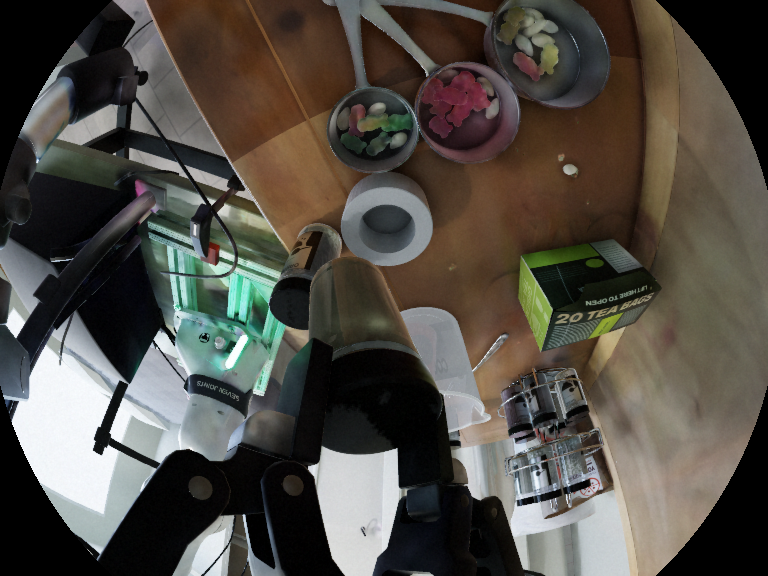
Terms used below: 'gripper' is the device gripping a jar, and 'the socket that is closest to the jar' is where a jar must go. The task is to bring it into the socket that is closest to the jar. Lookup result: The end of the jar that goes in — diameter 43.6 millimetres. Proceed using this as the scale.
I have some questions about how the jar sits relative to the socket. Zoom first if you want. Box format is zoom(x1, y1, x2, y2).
zoom(140, 110, 530, 500)
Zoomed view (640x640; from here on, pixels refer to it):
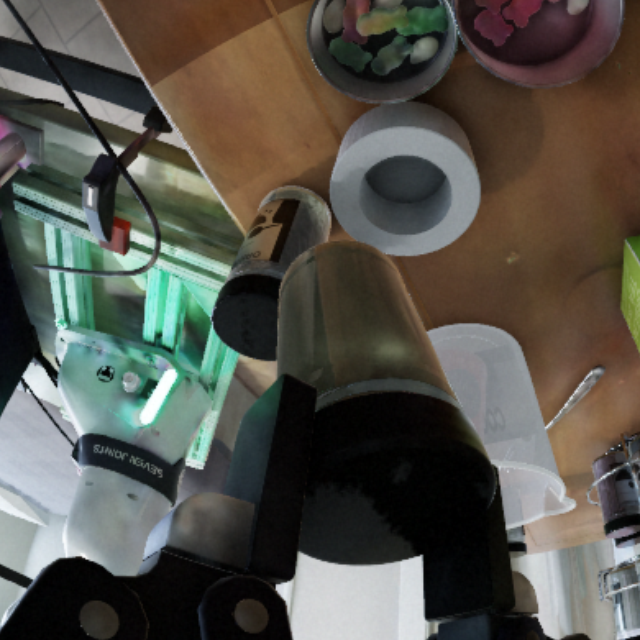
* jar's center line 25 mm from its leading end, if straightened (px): (332, 350)
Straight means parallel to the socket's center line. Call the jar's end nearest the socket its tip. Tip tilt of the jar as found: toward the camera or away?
As found, the tip is tilted 16° away from the camera.
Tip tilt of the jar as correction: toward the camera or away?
As correction, the tip should be tilted 16° toward the camera.
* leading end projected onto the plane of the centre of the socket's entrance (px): (358, 194)
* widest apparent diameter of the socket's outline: 94 px
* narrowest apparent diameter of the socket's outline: 80 px
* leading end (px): (341, 295)
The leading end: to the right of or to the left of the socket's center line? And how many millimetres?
left, 22.1 mm
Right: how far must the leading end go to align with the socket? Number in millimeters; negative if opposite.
22.1
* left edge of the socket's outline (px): (358, 193)
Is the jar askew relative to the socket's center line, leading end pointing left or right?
left
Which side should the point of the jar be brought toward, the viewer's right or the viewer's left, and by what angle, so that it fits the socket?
The viewer's right, 11°
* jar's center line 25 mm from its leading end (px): (348, 334)
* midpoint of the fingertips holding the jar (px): (377, 438)
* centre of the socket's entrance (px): (405, 197)
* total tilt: 19°
